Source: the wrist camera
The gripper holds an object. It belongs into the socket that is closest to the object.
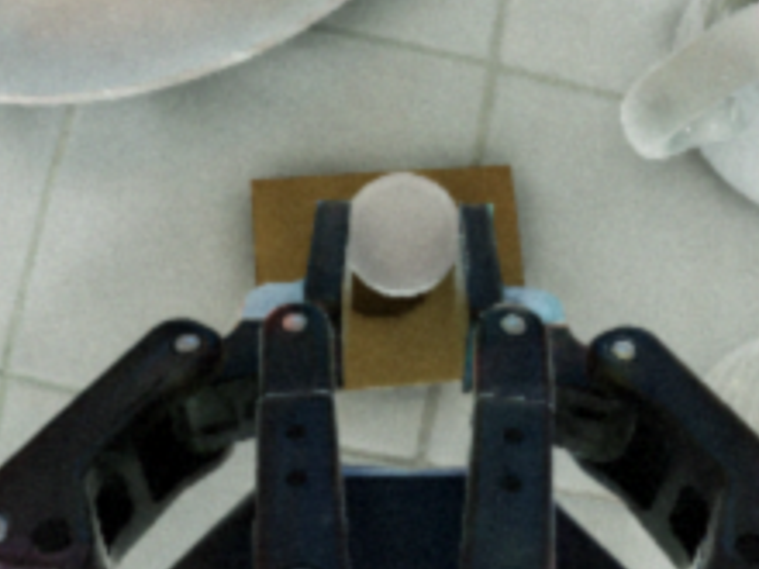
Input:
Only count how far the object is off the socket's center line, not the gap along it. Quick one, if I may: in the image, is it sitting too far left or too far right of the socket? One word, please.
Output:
right
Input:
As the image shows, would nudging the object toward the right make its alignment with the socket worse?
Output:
Yes
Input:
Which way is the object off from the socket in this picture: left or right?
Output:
right
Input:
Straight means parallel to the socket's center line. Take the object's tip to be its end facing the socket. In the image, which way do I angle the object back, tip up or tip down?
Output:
Tip down
